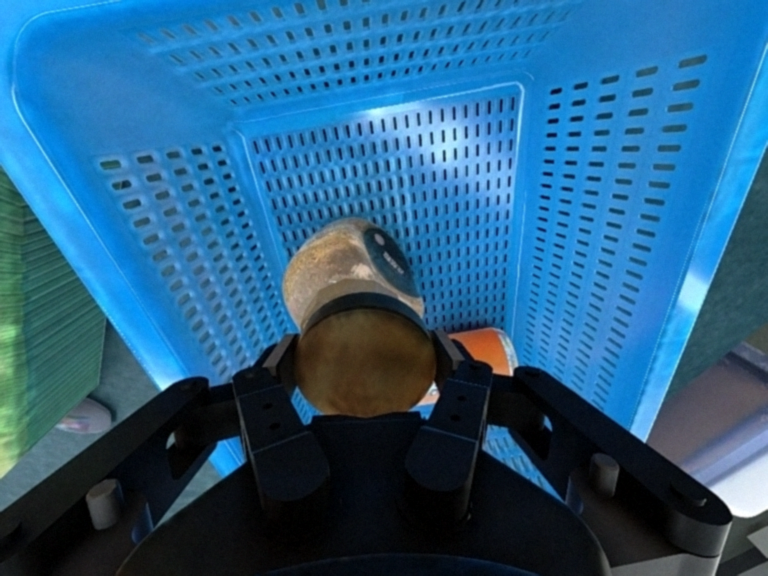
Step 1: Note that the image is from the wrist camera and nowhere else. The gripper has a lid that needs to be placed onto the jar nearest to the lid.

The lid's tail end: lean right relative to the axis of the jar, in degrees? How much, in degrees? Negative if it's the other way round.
-1

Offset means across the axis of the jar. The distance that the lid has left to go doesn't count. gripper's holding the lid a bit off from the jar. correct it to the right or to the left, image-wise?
to the left

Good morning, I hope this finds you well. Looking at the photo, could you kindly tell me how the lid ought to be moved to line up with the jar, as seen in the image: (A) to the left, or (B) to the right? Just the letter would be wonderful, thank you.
A

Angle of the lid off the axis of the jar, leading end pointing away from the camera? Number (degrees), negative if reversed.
5

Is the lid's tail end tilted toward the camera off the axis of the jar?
yes
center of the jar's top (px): (355, 339)
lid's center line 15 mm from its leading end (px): (365, 368)
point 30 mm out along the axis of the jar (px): (355, 381)
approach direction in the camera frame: [-0.07, -0.46, 0.88]
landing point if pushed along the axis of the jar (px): (365, 340)
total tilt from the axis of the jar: 5 degrees
